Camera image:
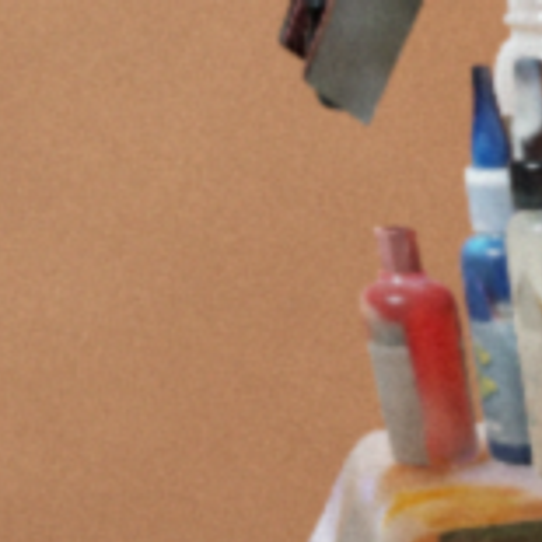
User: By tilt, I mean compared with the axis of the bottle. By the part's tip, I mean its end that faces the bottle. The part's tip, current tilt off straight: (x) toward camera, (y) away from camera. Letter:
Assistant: y

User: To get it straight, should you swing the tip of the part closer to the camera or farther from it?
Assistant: closer

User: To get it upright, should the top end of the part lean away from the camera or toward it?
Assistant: away

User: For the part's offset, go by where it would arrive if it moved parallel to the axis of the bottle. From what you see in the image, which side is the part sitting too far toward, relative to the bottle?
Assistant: The left
